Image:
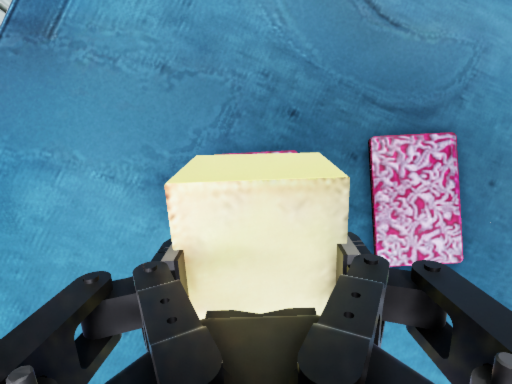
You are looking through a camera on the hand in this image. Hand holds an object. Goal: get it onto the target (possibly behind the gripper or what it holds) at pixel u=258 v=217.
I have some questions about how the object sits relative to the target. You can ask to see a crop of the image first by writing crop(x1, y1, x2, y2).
crop(130, 110, 360, 340)
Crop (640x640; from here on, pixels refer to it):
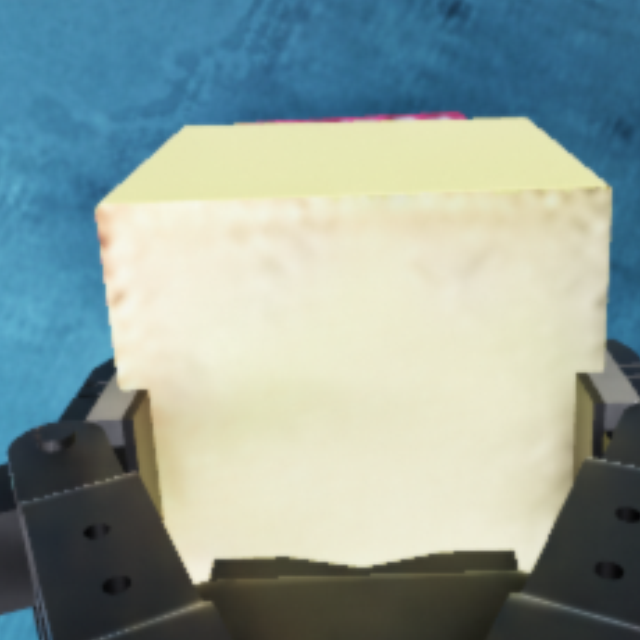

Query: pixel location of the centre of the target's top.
(357, 300)

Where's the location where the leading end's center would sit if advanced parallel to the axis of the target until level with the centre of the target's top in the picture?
(361, 284)

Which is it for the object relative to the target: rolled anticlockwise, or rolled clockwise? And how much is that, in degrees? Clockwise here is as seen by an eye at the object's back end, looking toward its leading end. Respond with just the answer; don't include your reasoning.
0.1 deg clockwise

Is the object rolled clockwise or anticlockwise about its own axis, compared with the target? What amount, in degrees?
0.1 deg clockwise

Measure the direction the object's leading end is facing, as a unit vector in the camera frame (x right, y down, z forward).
[0.00, -0.28, 0.96]

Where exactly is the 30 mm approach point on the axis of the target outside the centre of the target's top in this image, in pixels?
(359, 311)

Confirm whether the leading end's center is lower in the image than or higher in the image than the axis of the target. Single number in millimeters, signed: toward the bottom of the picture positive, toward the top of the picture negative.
-4

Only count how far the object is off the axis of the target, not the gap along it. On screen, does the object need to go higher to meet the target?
No

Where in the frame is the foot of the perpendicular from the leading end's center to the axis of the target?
(358, 306)

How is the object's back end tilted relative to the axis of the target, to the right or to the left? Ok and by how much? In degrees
0.2 deg left

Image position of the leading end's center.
(362, 288)

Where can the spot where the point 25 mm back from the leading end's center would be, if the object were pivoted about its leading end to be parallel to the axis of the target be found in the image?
(364, 297)

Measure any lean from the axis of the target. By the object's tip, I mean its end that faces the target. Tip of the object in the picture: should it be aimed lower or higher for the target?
lower
